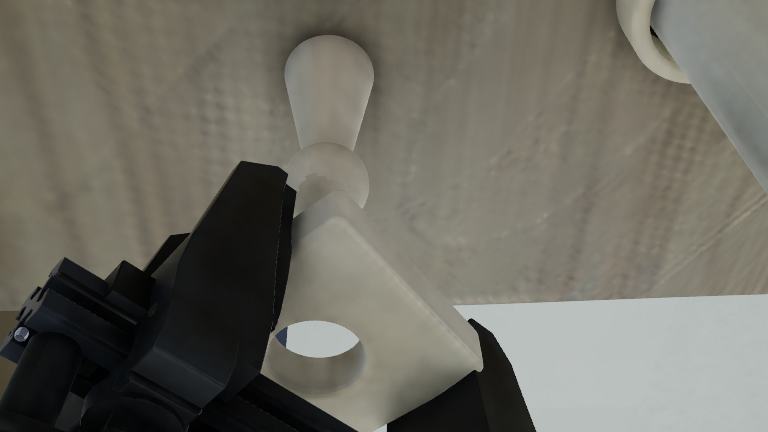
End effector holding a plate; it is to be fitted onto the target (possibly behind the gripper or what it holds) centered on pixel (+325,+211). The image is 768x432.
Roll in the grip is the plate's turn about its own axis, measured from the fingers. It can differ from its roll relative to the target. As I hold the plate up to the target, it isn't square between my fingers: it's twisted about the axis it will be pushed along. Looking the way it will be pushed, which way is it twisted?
Clockwise
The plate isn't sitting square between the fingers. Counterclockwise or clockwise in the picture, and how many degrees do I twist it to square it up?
Counterclockwise, 9.2°
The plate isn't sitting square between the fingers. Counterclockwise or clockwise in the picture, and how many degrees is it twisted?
Clockwise, 9.2°
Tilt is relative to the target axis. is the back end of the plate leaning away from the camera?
no
